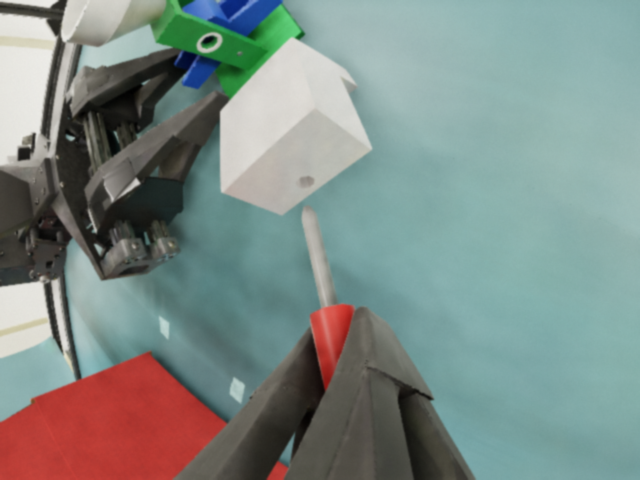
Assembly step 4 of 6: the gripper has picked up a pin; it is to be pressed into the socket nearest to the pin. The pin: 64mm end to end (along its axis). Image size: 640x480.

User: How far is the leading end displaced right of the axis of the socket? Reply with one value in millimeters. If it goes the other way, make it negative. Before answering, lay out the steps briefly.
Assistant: Leading end at (306, 207), socket at (305, 182)
Gap along the axis ≈ 7.2 mm
Pushed straight in, it lands at (303, 190)
Its miss has a component of 3.8 px left
Scale that way ≈ 2.86 px/mm
Offset = 3.8 / 2.86 = 1.3 mm
Answer: -1.3
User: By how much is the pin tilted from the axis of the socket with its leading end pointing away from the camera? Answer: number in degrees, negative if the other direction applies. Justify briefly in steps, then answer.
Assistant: If it were straight, the pin would be seen about 56° from end-on
It's seen about 55° from end-on
Its rear end leans 56 - 55 = 1° closer to the camera, so its leading end points farther from the camera
Answer: 1
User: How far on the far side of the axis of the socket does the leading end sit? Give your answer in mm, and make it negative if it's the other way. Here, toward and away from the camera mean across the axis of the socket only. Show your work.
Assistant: Leading end at (306, 207), socket at (305, 182)
Gap along the axis ≈ 7.2 mm
Pushed straight in, it lands at (303, 190)
Its miss has a component of 7.6 px farther from the camera
Scale that way ≈ 1.74 px/mm
Offset = 7.6 / 1.74 = 4.4 mm
Answer: 4.4
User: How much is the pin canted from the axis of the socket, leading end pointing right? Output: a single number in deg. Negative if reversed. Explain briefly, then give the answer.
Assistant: Leading end at (306, 207)
30 mm back along its center line: (325, 287)
If it were straight, that would be at (325, 288)
The difference has a component of 0.9 px right
At about 3.33 px/mm, that's 0.9 / 3.33 = 0.3 mm
Its rear end leans asin(0.3 / 30) = 1° that way, so its leading end points left
Answer: -1
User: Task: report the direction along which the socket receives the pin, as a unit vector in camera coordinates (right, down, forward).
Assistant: [-0.20, -0.86, 0.47]
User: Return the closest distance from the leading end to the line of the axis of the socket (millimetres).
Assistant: 4.6
